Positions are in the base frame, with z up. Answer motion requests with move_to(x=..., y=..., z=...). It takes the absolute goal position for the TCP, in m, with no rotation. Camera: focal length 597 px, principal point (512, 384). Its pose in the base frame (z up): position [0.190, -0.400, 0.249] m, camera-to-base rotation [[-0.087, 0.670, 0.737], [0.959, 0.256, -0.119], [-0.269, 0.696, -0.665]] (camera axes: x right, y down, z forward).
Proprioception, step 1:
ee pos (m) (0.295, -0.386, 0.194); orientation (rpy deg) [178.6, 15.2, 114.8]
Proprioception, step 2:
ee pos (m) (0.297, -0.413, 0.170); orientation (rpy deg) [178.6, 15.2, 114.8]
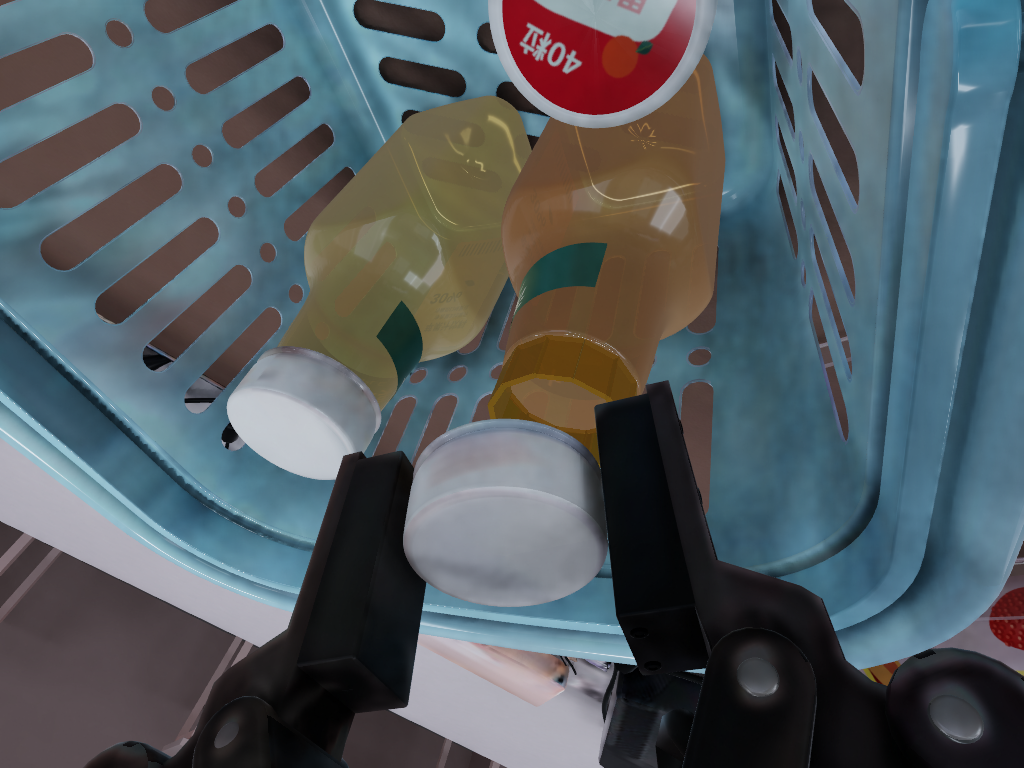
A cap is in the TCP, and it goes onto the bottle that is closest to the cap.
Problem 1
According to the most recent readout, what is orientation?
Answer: [178.6, 15.2, 114.8]
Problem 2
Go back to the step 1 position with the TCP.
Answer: move_to(x=0.295, y=-0.386, z=0.194)
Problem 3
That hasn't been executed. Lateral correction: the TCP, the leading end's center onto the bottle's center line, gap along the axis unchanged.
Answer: move_to(x=0.297, y=-0.407, z=0.170)
